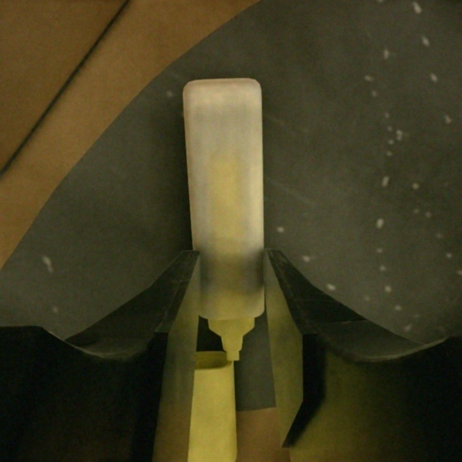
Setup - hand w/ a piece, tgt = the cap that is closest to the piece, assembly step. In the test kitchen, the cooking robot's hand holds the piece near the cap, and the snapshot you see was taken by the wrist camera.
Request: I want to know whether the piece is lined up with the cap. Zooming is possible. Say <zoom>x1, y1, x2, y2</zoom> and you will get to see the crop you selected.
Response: <zoom>130, 250, 330, 450</zoom>
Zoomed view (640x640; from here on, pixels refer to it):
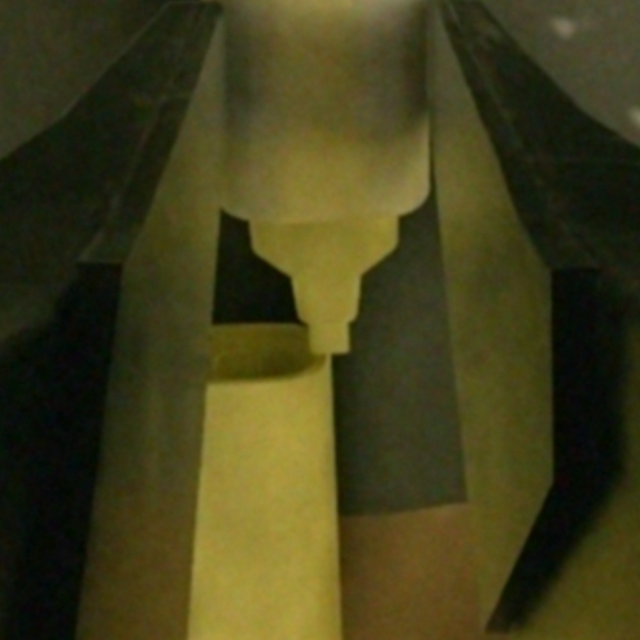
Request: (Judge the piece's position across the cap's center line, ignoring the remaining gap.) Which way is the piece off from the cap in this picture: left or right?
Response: right
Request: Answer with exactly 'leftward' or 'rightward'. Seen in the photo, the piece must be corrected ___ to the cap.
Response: leftward
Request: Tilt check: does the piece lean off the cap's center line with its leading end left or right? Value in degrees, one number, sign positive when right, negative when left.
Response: 0
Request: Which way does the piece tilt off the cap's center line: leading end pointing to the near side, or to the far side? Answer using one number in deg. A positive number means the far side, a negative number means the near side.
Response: 13
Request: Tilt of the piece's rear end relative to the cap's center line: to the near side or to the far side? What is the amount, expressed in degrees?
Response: 13° to the near side
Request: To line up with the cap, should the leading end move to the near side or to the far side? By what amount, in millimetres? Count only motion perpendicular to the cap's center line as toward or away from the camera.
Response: 4 mm to the far side
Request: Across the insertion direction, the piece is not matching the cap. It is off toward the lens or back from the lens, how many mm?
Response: Toward the lens, 4 mm.
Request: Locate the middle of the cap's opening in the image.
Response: (231, 352)
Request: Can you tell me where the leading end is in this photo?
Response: (329, 350)
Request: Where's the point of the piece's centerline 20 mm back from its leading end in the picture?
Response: (323, 205)
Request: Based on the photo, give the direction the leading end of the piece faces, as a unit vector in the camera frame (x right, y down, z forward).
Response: [0.03, 0.92, 0.39]
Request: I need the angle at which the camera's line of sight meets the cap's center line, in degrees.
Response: 64
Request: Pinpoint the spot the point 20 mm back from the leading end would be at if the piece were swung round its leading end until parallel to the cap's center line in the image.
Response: (321, 187)
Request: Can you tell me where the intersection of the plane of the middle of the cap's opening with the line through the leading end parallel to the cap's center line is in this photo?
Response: (329, 360)
